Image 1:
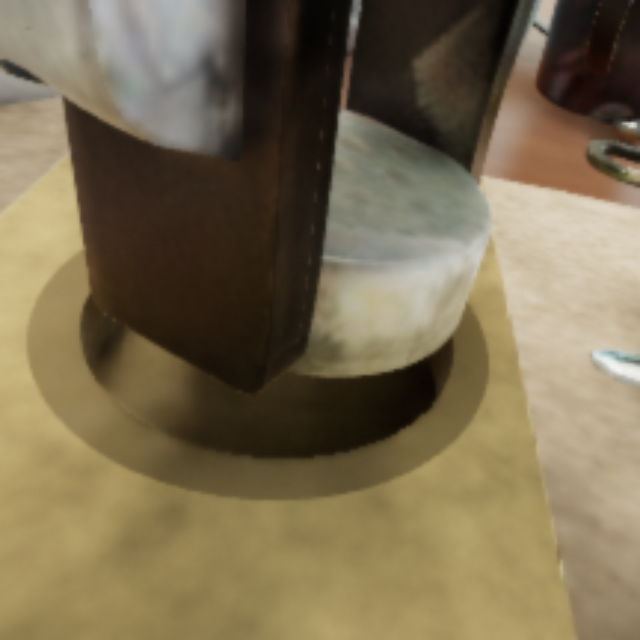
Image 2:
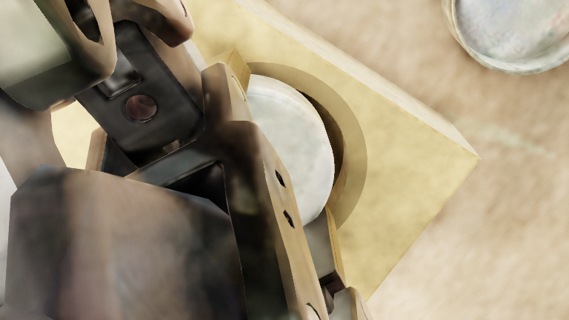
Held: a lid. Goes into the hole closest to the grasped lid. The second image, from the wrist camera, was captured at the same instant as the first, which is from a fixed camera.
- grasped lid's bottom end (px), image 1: (316,275)
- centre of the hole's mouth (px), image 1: (283,315)
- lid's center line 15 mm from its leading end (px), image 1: (333,172)
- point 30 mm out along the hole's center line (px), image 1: (309,78)
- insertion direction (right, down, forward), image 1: [-0.24, 0.75, 0.61]
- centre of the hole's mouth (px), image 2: (260,167)
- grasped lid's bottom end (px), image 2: (247,150)
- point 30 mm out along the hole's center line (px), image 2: (262,220)
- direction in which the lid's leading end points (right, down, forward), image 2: [-0.05, -0.36, 0.93]
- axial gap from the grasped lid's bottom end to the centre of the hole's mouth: 3.1 mm
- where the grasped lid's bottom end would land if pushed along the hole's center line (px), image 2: (247,146)
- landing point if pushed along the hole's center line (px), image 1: (313,293)
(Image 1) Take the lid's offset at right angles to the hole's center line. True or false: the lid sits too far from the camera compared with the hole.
True
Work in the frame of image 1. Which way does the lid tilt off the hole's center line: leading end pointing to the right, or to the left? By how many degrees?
left, 1°
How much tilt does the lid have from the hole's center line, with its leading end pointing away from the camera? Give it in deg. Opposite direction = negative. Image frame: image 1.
0
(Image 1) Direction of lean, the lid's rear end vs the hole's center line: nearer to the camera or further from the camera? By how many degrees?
0°
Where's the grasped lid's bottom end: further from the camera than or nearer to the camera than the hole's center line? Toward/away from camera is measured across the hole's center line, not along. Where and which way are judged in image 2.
nearer
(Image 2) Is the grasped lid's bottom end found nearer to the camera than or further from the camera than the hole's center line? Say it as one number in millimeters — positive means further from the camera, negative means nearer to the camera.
-5.8
